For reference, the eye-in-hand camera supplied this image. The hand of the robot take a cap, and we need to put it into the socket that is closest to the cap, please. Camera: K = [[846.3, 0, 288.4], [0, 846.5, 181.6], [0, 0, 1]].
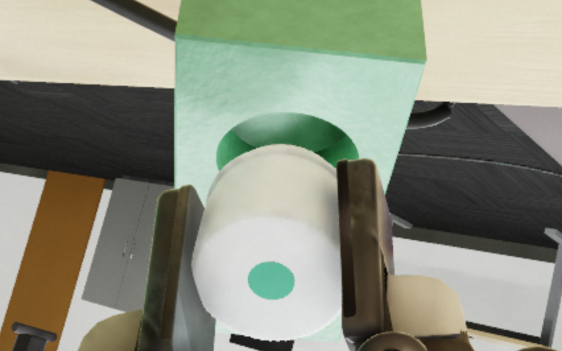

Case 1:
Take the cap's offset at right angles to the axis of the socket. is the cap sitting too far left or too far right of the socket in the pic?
too far left
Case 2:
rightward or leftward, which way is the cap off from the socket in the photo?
leftward
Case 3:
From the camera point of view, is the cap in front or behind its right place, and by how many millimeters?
In front, 12 mm
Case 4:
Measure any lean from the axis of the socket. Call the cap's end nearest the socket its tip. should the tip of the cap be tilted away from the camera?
no
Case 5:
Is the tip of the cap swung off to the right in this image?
Yes.
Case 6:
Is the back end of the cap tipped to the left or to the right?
left
